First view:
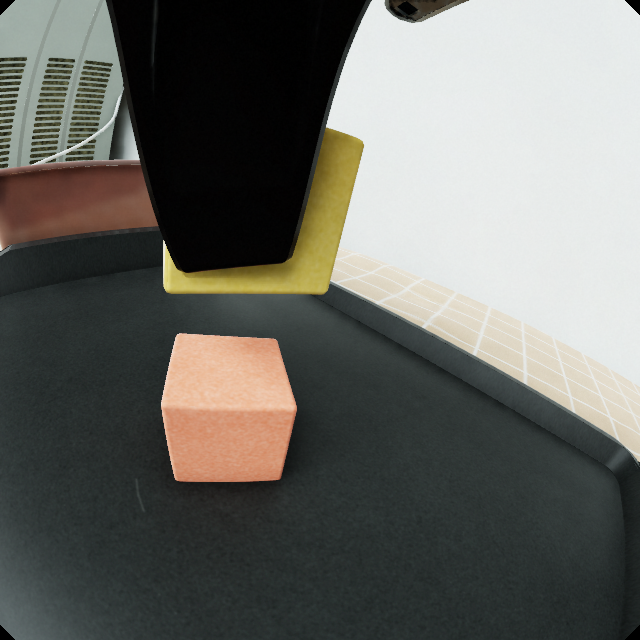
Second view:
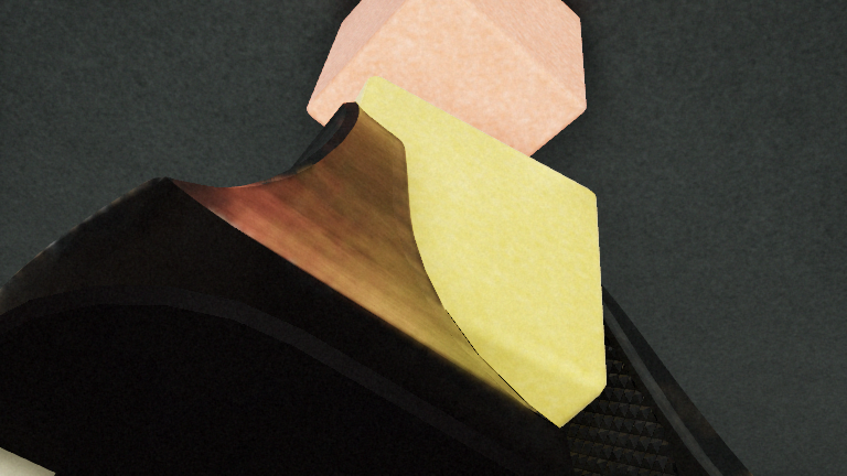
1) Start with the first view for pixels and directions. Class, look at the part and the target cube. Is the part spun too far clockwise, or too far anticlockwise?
anticlockwise
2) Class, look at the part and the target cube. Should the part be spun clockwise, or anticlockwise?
clockwise
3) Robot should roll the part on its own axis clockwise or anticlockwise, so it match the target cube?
clockwise
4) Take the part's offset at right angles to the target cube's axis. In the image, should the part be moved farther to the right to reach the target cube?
Yes
